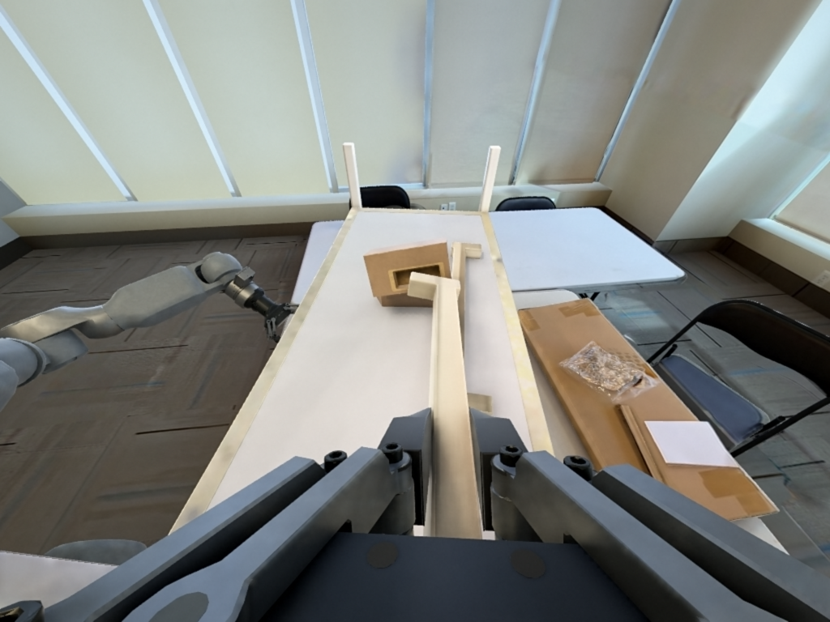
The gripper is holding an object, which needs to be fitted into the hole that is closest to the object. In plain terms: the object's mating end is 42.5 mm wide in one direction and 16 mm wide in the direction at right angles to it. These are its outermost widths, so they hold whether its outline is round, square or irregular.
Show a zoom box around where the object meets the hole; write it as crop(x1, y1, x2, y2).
crop(320, 230, 540, 450)
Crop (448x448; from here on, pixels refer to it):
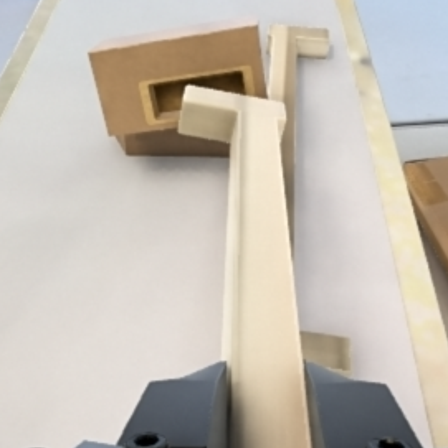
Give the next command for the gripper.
Tilt the object's back end 3 degrees left and 7 degrees towards the camera, pivoting on its leading end. Twist it 20 degrees counterclockwise, as seen from its back end. Shift the object 1.64 cm left and 0.39 cm away from the camera. Then slide it straight in.
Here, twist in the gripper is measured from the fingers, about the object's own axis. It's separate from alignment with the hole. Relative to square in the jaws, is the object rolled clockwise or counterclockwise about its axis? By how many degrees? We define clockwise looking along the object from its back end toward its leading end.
Clockwise, 15 degrees
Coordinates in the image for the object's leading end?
(231, 109)
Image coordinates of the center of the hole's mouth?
(197, 96)
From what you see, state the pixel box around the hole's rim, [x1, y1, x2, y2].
[147, 70, 248, 120]
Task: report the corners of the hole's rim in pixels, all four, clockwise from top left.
(147, 84), (242, 70), (248, 107), (155, 120)
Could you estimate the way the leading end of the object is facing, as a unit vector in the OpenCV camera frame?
[0.08, -0.52, 0.85]
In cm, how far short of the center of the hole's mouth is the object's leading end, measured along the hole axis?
Can't tell exactly at this size: probably 1.30 to 4.10 cm. A closer look would help.
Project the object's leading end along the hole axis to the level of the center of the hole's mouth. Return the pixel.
(233, 96)
